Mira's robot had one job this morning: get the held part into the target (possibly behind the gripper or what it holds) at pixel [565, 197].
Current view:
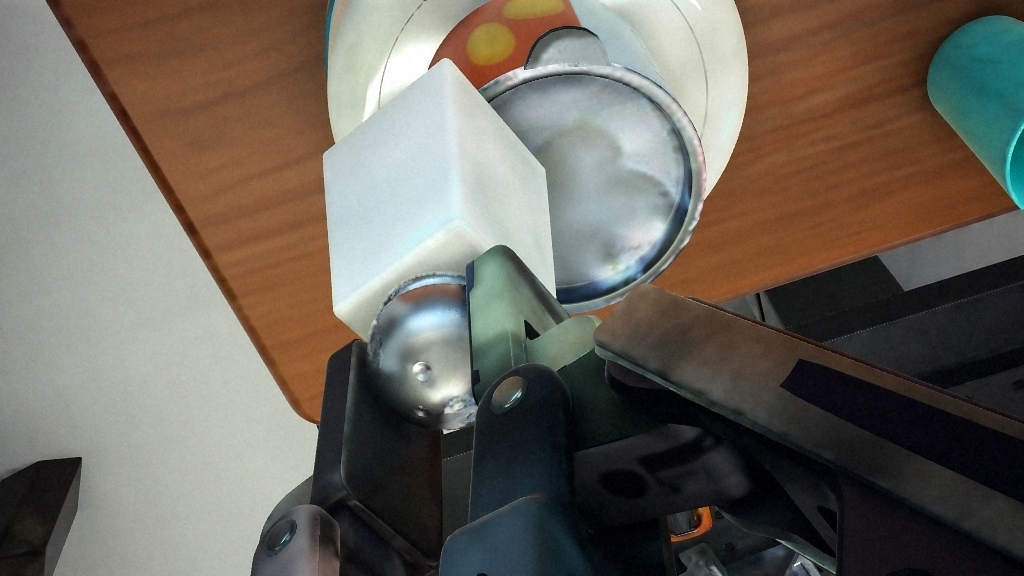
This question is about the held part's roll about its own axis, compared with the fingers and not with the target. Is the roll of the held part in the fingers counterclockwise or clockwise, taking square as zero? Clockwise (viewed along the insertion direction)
Counterclockwise
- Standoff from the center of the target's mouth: 1.1 mm
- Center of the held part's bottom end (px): (435, 161)
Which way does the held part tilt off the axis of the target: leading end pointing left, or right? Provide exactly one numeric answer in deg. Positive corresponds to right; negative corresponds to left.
0
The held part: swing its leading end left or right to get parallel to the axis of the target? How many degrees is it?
0°
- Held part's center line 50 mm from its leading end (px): (441, 291)
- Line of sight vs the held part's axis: 27°
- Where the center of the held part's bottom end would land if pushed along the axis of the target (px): (435, 159)
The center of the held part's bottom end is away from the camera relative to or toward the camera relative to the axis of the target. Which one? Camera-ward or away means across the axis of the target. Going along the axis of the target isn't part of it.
Toward
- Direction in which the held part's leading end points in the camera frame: [-0.08, -0.56, 0.82]
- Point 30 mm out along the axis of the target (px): (585, 266)
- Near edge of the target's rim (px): (549, 77)
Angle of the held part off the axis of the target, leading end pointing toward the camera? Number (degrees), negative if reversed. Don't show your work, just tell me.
2
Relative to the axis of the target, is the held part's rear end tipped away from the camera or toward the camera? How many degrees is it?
Away, 2°
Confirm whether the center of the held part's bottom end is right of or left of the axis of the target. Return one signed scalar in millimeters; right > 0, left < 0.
-27.1
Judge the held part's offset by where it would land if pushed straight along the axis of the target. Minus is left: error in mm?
-27.1 mm
